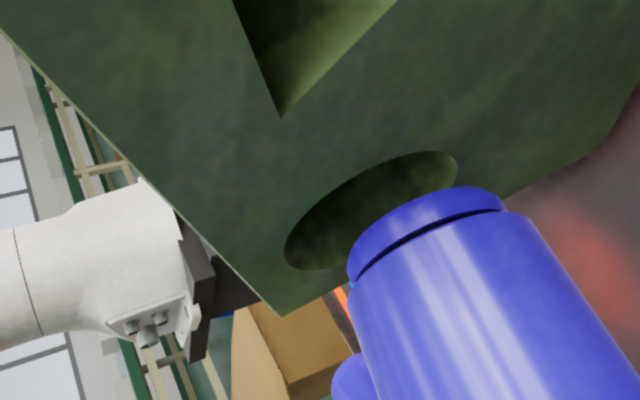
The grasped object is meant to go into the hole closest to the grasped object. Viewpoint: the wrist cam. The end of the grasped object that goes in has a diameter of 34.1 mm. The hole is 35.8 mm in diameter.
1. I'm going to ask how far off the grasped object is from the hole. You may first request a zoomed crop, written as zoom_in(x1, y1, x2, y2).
zoom_in(220, 10, 610, 400)
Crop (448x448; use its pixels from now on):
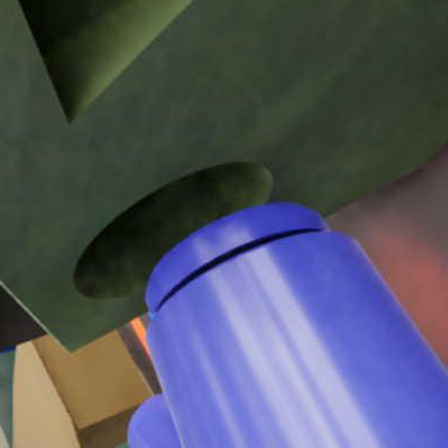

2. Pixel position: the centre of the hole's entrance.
[175, 237]

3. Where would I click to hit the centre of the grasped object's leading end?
[227, 251]

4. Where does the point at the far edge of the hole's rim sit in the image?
[196, 267]

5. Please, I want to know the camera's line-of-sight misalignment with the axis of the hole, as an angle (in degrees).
68 deg

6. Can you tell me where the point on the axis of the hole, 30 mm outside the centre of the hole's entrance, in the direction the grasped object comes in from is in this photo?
[277, 407]

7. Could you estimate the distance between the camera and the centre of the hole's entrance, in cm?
10.4 cm

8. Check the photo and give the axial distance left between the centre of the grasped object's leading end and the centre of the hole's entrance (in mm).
8.7 mm

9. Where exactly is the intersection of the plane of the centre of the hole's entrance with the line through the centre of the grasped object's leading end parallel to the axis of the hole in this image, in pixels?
[198, 205]

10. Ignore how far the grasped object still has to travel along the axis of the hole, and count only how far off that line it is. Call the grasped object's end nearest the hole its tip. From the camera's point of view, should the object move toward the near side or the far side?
Toward the far side.

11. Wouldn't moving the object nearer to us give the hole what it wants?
No

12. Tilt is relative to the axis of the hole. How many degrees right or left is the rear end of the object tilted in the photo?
5° left.

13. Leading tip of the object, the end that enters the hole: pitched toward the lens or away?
Away
